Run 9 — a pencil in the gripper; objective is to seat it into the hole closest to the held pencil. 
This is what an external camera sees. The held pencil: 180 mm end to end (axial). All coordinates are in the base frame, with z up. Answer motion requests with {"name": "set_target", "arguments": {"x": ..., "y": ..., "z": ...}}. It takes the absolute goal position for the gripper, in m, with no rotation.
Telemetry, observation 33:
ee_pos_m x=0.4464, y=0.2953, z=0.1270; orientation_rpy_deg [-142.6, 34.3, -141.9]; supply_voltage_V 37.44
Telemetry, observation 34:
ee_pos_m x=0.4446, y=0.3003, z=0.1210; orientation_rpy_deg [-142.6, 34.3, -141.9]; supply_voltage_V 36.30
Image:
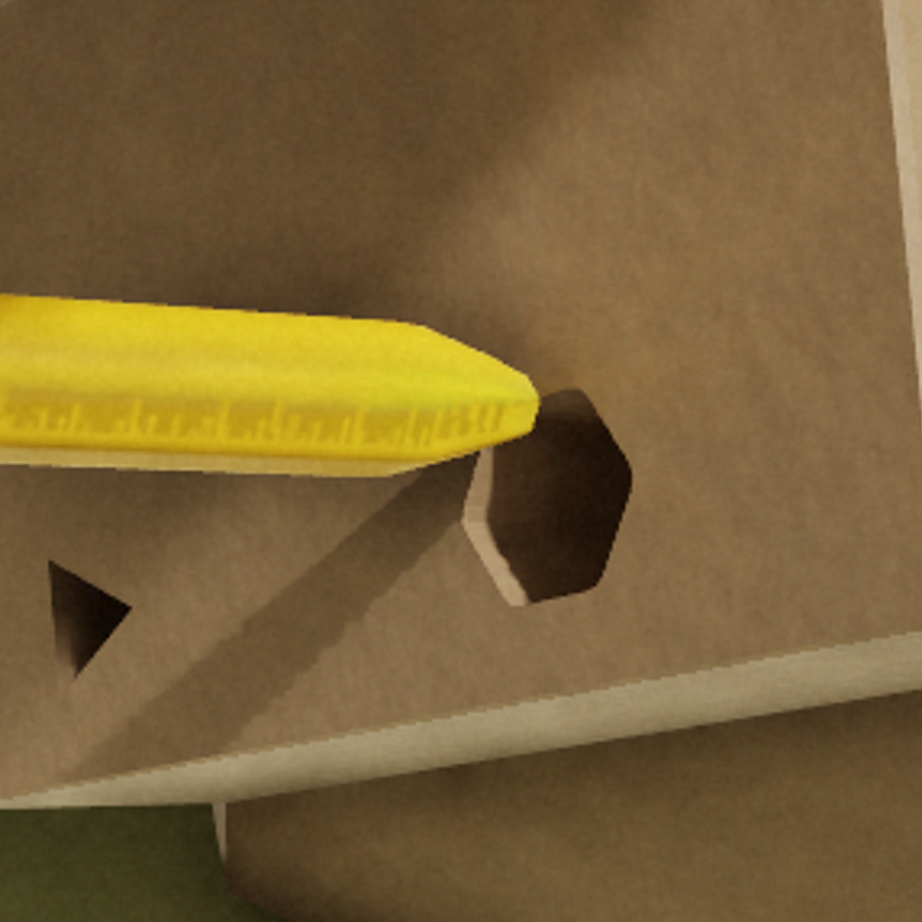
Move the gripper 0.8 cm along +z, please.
{"name": "set_target", "arguments": {"x": 0.4446, "y": 0.3003, "z": 0.1290}}
